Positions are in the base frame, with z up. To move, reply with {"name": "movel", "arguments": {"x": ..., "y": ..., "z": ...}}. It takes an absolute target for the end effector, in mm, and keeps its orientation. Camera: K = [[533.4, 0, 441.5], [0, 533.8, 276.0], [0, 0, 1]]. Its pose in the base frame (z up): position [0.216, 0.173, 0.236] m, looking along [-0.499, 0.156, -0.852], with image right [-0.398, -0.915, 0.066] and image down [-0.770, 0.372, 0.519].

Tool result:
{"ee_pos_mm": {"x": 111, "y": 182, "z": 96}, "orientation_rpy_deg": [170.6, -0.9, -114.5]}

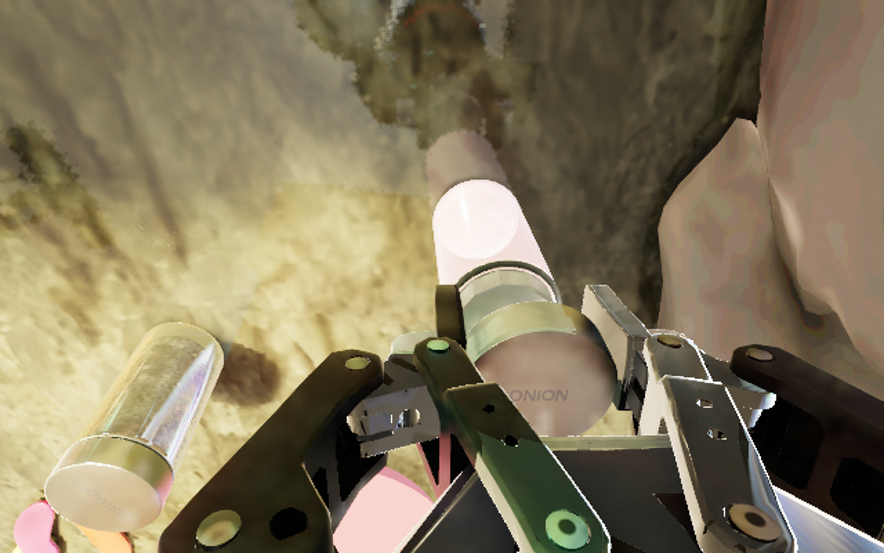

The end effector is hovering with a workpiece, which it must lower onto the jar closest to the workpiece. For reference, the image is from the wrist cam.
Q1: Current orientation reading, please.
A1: [170.6, -0.9, -114.5]

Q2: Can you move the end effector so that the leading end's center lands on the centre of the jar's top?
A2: {"name": "movel", "arguments": {"x": 102, "y": 187, "z": 66}}
